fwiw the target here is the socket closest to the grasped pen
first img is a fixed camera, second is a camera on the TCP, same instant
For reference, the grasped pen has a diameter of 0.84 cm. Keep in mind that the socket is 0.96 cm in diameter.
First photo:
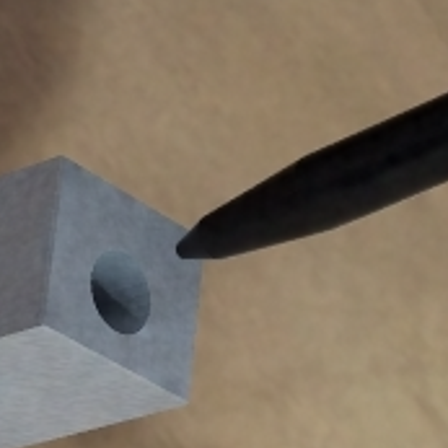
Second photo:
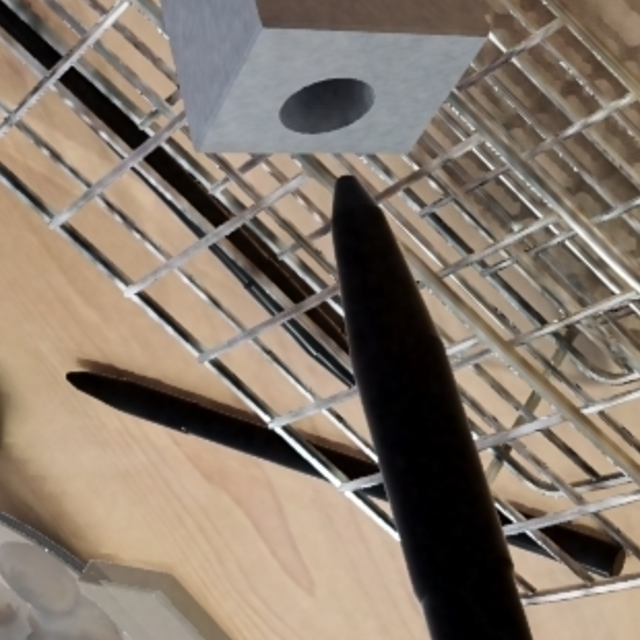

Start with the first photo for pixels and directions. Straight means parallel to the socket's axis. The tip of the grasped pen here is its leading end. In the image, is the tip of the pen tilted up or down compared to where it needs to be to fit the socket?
down

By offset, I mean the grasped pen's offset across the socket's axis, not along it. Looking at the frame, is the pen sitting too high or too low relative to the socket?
Too high
